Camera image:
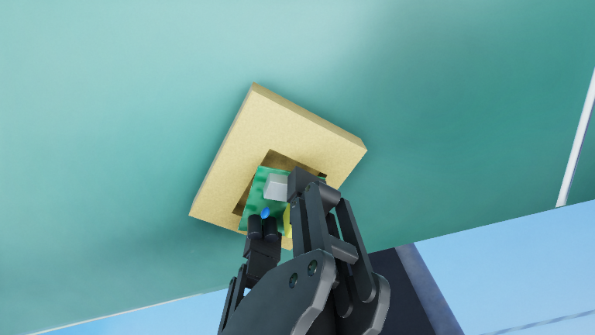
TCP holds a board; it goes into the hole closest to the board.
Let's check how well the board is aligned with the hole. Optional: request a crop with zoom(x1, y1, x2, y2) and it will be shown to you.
zoom(210, 110, 390, 290)
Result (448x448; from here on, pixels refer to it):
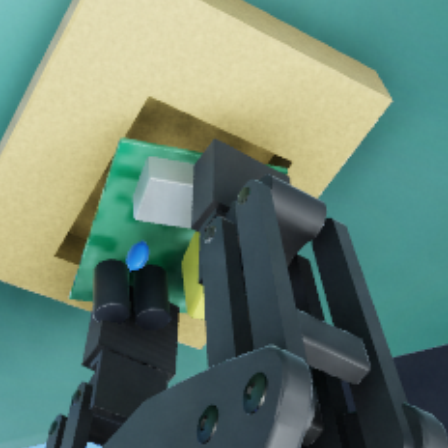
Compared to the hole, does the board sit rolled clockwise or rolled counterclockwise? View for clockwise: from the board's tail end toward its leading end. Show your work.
Across its leading end, its midline runs from x=92, y=222 to x=248, y=246
Matched to the hole, that would run from x=98, y=209 to x=241, y=257
So it's rolled about 12° counterclockwise
Answer: Counterclockwise
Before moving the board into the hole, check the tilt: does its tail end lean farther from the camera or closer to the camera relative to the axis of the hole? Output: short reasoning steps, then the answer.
If it were straight, the board would be seen about 39° from end-on
It's seen about 46° from end-on
Its tail end leans 46 - 39 = 7° farther from the camera, so its leading end points closer to the camera
Answer: Farther
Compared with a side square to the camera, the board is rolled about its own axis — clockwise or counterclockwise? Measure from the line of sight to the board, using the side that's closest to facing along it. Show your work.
Across its leading end, its midline runs from x=92, y=222 to x=248, y=246
Square to the camera, that would run from x=91, y=243 to x=253, y=225
So it's rolled about 21° clockwise
Answer: Clockwise
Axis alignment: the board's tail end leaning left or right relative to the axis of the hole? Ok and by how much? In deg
Right, 2°
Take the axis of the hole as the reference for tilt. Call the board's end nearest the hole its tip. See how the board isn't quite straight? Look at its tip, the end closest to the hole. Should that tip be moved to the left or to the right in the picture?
Right
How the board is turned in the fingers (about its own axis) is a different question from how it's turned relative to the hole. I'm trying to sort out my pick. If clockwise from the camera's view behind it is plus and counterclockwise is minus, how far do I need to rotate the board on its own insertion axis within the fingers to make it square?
13°
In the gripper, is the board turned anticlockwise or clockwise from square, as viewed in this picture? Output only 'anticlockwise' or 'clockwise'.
anticlockwise
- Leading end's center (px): x=173, y=234
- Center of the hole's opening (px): x=170, y=210
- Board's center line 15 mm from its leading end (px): x=178, y=286
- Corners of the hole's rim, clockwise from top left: x=148, y=95, x=293, y=162, x=188, y=305, x=53, y=256
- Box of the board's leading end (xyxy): [69, 136, 287, 313]
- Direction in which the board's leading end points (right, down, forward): [-0.12, -0.62, 0.78]
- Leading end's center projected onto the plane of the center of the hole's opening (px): x=171, y=209
